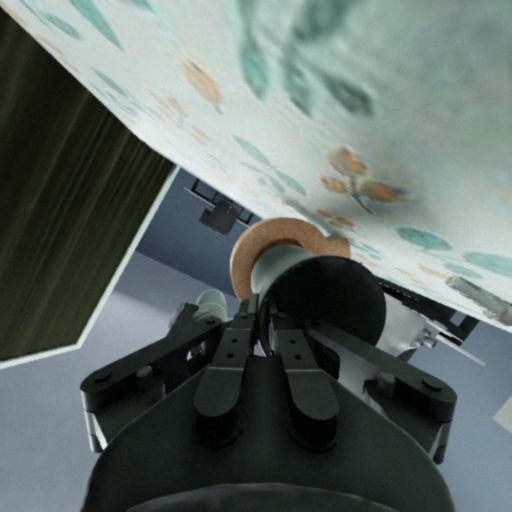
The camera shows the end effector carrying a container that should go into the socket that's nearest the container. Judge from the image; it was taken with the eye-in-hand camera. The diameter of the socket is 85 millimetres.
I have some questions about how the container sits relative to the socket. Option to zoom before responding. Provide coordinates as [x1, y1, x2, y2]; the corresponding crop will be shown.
[230, 200, 390, 360]
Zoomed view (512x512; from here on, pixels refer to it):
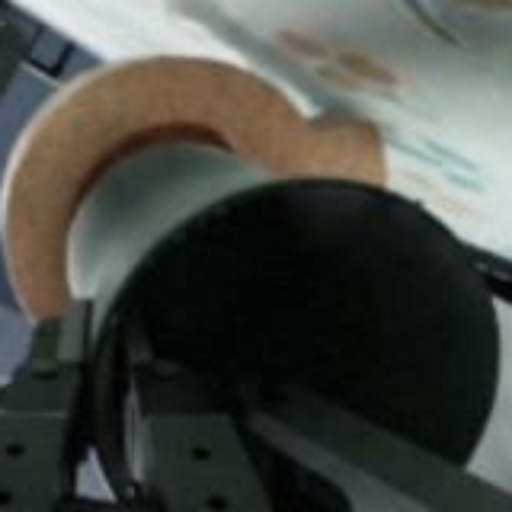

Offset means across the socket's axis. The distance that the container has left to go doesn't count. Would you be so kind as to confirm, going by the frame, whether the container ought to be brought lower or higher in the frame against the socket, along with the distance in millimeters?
Higher, 3.9 mm

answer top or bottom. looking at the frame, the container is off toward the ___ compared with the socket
bottom

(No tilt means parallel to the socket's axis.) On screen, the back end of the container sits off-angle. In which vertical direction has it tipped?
Up

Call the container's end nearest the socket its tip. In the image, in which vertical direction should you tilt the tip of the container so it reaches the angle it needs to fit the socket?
Up

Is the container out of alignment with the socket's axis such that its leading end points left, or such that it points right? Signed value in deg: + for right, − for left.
3

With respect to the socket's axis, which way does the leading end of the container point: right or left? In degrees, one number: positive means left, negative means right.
-3

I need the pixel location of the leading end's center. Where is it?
(177, 252)

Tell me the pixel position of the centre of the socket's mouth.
(175, 230)

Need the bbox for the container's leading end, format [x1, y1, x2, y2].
[66, 142, 283, 356]

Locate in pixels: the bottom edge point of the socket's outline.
(171, 330)

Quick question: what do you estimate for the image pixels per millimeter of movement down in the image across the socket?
2.4

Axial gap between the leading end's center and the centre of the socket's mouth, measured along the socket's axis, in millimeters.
Can't tell exactly at this size: roughly 0 to 19 mm. A closer look would help.

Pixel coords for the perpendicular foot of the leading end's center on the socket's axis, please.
(188, 242)

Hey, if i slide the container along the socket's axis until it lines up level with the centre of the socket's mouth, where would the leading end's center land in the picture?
(165, 240)
